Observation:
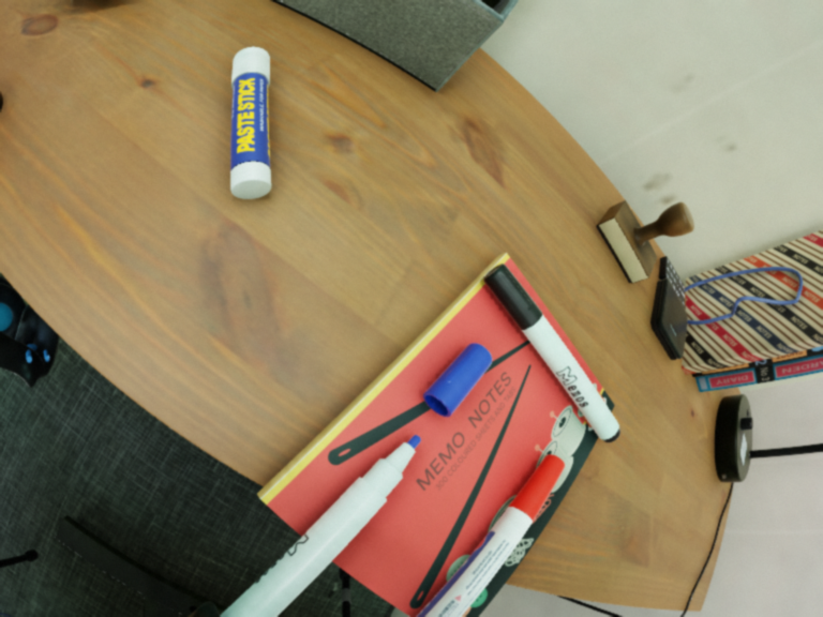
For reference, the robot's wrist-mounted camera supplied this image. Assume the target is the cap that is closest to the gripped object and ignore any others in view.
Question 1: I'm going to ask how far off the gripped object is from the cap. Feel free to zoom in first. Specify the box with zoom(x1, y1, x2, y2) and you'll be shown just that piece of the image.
zoom(350, 360, 490, 500)
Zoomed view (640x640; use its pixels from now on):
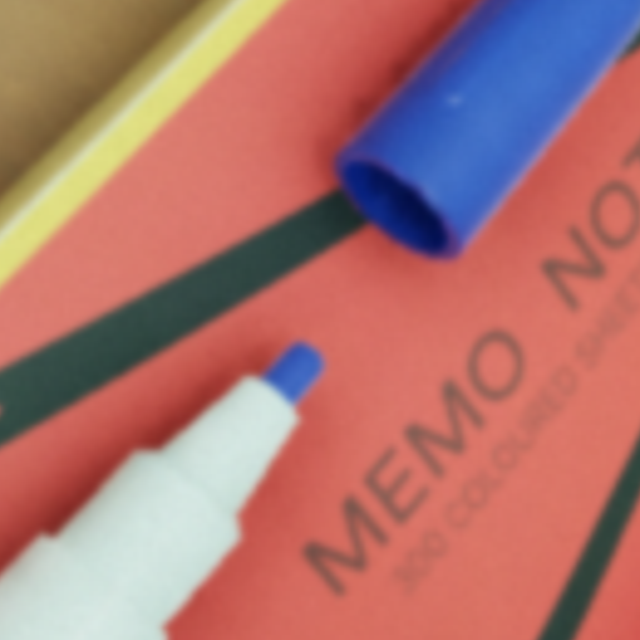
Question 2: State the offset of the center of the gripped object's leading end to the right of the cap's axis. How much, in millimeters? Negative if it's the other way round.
3.1
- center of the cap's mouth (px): [395, 207]
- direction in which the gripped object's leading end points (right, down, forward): [0.62, -0.59, 0.51]
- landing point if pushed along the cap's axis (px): [416, 233]
